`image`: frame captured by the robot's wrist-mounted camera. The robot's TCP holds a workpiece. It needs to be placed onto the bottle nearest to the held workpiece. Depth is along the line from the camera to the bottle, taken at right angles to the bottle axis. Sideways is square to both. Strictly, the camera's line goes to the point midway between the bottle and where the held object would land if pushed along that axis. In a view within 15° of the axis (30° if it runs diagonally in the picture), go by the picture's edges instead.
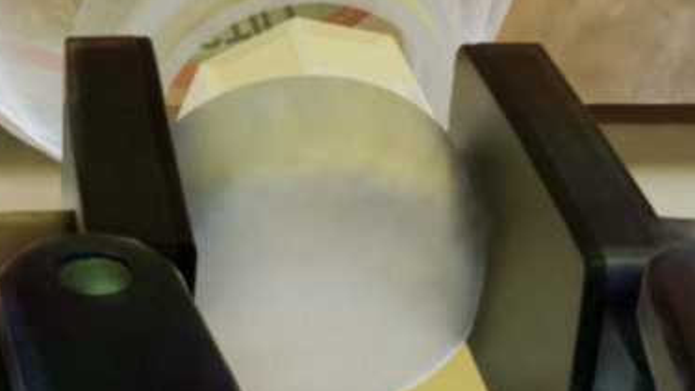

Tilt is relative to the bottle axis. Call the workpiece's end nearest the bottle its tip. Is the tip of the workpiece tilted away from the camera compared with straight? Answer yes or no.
yes

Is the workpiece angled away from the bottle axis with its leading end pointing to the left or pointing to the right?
right

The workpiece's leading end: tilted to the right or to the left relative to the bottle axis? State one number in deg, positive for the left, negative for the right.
-5

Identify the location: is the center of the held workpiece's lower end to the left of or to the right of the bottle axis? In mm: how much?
2.7 mm left

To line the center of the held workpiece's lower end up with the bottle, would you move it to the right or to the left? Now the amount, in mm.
2.7 mm right

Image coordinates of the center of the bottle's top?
(317, 177)

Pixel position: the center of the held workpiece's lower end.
(295, 213)

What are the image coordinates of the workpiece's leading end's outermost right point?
(464, 164)

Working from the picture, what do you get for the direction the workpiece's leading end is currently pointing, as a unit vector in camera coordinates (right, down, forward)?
[0.01, -0.56, 0.83]

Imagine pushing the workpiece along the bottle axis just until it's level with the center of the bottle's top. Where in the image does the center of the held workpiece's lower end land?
(285, 185)

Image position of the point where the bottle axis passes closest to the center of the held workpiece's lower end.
(328, 205)
